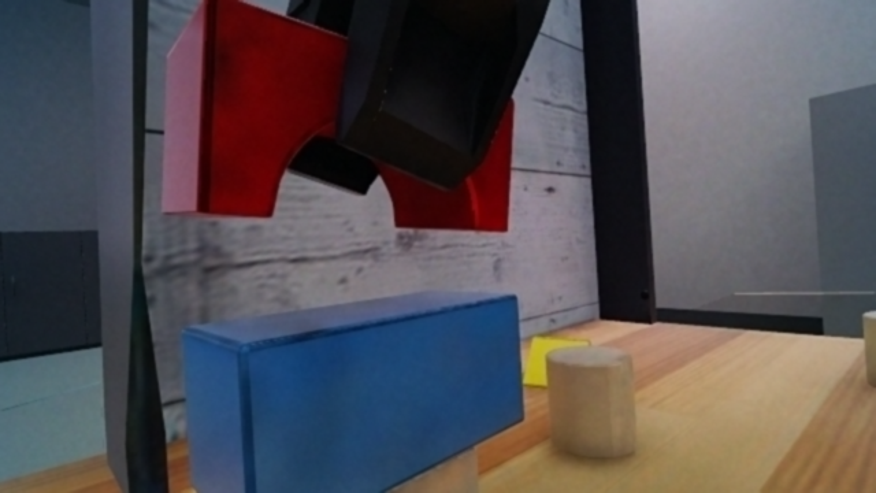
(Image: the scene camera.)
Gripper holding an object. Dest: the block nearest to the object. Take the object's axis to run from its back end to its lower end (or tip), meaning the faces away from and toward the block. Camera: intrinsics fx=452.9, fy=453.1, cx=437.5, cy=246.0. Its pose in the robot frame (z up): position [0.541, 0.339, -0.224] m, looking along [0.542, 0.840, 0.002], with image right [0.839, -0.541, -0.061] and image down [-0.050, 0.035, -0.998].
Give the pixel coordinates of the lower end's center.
x=351, y=224
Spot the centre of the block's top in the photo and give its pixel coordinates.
x=368, y=308
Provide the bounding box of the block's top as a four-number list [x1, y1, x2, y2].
[178, 289, 520, 346]
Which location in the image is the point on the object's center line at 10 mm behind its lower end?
x=353, y=173
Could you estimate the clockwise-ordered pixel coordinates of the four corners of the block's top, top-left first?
x=178, y=326, x=431, y=289, x=520, y=293, x=238, y=346
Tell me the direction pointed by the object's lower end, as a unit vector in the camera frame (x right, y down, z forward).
[-0.05, 1.00, 0.02]
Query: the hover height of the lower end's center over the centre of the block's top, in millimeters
16.7 mm
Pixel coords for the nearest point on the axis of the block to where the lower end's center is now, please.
x=363, y=224
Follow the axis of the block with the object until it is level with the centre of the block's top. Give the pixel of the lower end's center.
x=356, y=309
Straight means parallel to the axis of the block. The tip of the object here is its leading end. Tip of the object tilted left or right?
Left
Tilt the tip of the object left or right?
Right
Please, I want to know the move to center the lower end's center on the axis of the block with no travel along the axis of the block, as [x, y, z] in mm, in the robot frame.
[2.6, -0.1, 0.0]
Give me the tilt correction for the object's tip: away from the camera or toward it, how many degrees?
Toward the camera, 2.5°
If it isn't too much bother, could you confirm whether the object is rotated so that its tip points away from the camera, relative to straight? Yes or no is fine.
Yes
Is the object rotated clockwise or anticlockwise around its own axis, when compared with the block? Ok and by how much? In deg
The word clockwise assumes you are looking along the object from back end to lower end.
clockwise, 3.4°
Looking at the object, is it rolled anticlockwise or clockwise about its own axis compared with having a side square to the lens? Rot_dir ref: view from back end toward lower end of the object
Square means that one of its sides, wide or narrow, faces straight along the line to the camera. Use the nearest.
anticlockwise
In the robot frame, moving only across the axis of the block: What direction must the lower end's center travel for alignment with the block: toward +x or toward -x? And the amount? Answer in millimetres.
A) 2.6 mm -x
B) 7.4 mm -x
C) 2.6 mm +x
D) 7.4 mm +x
C
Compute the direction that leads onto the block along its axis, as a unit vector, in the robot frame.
[0.00, 0.00, -1.00]
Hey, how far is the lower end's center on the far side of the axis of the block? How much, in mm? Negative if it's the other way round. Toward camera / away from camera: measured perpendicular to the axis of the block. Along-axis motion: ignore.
-0.9
